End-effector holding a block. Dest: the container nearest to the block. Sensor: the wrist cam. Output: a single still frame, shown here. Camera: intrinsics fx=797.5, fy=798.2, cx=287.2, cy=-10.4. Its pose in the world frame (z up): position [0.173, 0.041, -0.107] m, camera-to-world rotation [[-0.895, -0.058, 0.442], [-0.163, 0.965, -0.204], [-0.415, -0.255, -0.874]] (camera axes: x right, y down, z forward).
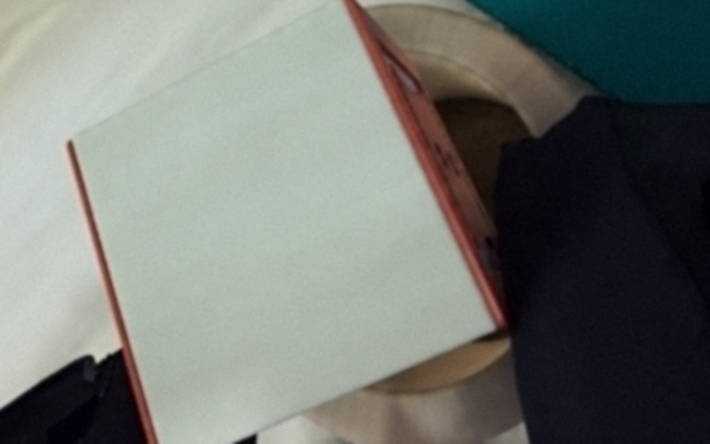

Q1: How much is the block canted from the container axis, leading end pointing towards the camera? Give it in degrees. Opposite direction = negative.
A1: -5
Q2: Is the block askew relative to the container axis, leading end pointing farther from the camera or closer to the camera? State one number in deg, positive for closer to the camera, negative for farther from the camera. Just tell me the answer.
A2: -5
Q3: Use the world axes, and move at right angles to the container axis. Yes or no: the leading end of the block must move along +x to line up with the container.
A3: Yes
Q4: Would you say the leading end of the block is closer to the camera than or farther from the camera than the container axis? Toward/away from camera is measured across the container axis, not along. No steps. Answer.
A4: Closer
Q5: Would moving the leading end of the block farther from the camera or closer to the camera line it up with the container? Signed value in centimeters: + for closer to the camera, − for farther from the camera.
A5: -0.09
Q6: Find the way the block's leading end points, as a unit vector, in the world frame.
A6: [0.09, 0.04, -1.00]
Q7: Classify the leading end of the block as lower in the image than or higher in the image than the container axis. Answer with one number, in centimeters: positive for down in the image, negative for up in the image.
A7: 0.20
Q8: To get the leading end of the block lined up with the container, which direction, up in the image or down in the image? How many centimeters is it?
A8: Up, 0.20 cm
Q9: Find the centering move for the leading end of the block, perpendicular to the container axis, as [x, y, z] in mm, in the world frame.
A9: [1.3, -1.8, 0.0]
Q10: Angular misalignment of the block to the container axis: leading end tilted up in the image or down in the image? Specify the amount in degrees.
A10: Down, 1°
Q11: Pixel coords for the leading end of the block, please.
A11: x=347, y=227
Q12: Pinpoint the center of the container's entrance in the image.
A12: x=384, y=211
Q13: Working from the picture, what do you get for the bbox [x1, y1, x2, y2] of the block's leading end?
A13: [196, 59, 529, 408]
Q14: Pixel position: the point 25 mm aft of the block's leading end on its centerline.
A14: x=273, y=222
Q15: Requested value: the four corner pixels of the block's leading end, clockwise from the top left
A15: x=196, y=167, x=410, y=59, x=529, y=300, x=280, y=408
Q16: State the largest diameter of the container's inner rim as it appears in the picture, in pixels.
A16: 344 px
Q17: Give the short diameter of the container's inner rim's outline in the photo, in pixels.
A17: 316 px
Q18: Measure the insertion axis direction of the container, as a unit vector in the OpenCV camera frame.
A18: [0.41, 0.25, 0.87]
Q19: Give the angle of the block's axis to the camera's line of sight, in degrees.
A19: 15°
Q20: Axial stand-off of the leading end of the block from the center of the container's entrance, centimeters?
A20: 1.67 cm
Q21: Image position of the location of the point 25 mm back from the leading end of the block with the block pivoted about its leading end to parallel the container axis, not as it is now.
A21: x=248, y=229
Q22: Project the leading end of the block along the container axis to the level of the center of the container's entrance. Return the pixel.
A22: x=391, y=227
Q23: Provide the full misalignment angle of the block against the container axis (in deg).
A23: 6°
